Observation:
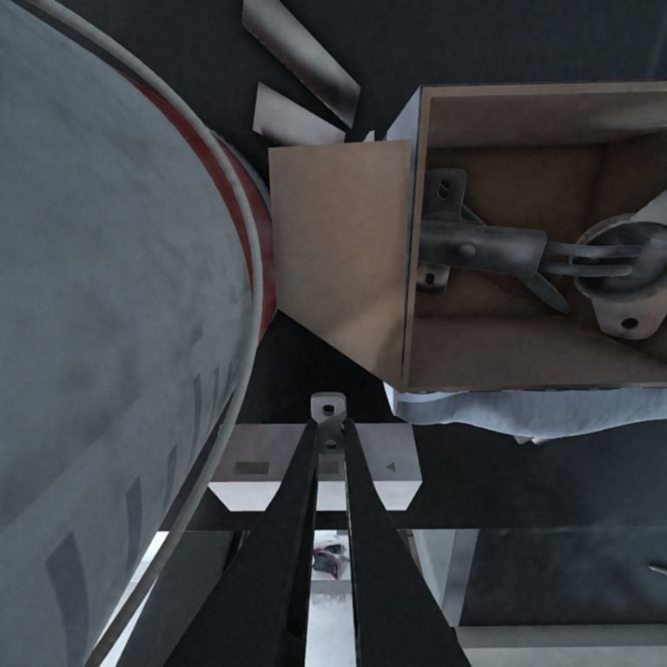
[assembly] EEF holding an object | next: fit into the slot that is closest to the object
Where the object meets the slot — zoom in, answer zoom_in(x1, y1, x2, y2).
zoom_in(220, 390, 370, 540)
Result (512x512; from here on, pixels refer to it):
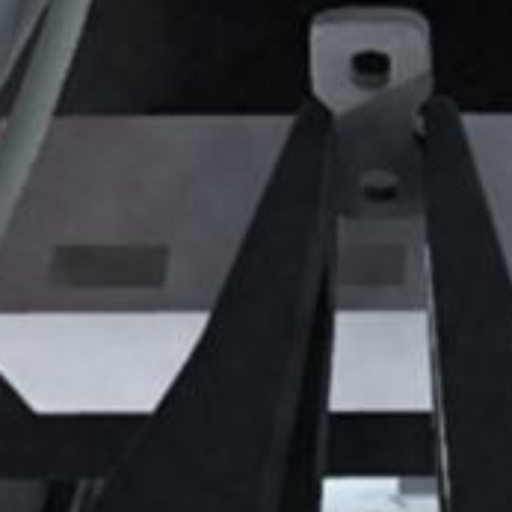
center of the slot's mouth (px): [347, 264]
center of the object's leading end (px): [381, 213]
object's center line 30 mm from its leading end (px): [372, 69]
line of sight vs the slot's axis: 20°
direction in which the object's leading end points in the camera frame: [0.03, 0.74, 0.68]
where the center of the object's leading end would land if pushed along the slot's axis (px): [383, 285]
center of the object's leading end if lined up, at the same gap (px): [341, 191]

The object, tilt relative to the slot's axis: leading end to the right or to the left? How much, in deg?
right, 1°

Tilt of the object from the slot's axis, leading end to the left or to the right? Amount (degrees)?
right, 1°

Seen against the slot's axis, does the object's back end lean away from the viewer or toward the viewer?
away

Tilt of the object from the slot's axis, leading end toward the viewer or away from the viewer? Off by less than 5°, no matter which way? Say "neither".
neither

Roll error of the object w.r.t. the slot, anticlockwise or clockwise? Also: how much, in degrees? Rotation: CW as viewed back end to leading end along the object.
clockwise, 1°

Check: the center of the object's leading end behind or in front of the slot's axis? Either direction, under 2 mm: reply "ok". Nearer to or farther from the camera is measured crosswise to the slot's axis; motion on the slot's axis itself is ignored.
in front

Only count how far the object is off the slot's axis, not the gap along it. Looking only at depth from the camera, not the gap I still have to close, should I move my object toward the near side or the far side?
Toward the far side.
